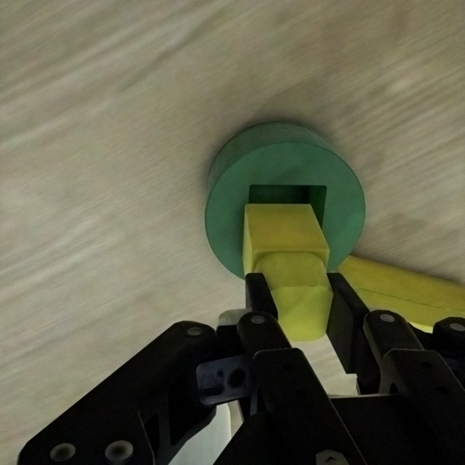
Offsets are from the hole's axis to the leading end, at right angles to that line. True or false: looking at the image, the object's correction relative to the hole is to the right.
True

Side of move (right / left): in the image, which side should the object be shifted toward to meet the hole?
Right

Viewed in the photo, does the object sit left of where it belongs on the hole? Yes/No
Yes

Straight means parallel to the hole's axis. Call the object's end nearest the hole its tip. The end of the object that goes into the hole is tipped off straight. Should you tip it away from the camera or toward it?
away

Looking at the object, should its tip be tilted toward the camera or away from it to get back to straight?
away

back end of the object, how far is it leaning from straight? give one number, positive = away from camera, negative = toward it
+6.0°

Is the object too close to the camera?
No.

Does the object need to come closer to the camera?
Yes.
